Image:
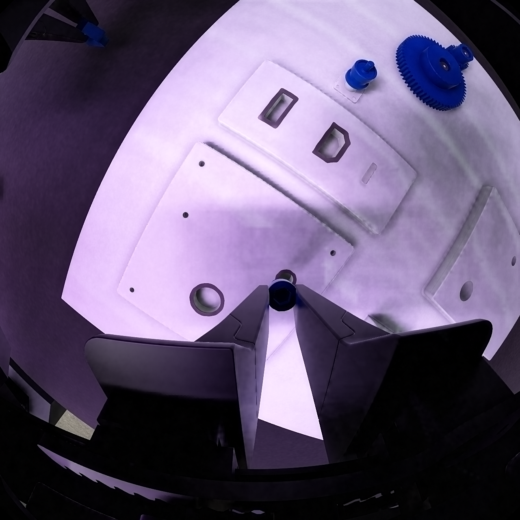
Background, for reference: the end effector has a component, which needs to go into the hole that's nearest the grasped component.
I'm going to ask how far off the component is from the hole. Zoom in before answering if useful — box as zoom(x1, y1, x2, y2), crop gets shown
zoom(230, 260, 330, 360)
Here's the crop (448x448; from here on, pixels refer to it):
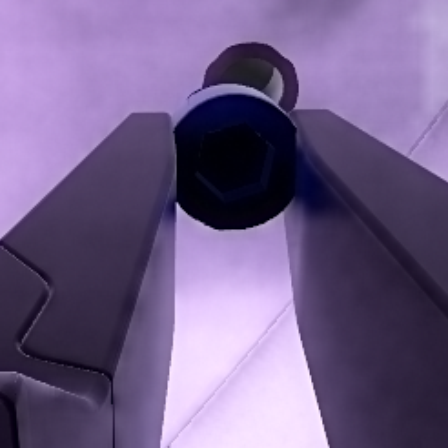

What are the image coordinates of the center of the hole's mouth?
(250, 90)

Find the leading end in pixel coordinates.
(213, 120)

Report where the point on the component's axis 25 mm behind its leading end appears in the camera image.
(232, 157)

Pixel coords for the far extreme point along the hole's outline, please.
(259, 120)

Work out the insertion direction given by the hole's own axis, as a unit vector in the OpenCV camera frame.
[-0.01, -0.24, 0.97]

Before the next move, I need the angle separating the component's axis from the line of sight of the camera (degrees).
9°

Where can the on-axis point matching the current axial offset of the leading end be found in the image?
(265, 132)

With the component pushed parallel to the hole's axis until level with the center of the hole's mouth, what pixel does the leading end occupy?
(204, 79)

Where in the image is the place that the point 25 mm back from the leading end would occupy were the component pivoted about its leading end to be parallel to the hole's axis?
(233, 211)

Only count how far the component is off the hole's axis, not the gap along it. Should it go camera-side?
No.

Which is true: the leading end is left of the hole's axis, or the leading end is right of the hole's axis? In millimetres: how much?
Left, 5.4 mm

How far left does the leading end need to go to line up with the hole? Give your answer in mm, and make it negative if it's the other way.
-5.4

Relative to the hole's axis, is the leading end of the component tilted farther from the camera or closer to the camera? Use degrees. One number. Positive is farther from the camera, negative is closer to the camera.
12

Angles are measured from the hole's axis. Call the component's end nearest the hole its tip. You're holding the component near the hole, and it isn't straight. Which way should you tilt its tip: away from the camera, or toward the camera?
toward

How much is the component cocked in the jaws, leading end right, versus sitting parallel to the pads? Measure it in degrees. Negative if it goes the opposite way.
0
